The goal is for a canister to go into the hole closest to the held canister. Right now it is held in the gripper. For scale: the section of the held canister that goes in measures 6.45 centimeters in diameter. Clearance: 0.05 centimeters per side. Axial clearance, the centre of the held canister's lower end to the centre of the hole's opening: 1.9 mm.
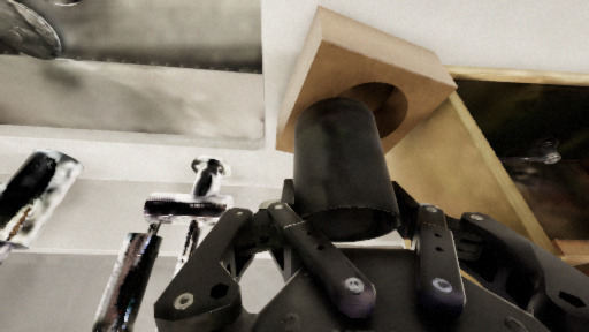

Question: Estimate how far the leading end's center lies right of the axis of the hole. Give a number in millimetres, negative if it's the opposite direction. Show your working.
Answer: Leading end at (333, 127), hole at (363, 118)
Gap along the axis ≈ 1.9 mm
Pushed straight in, it lands at (333, 125)
Its miss has a component of 31.1 px left
Scale that way ≈ 1.29 px/mm
Offset = 31.1 / 1.29 = 24.1 mm
Answer: -24.1
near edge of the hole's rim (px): (359, 83)
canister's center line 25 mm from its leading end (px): (336, 151)
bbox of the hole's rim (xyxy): [322, 81, 407, 145]
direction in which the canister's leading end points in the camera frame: [0.01, -0.83, 0.56]
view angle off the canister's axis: 47 degrees
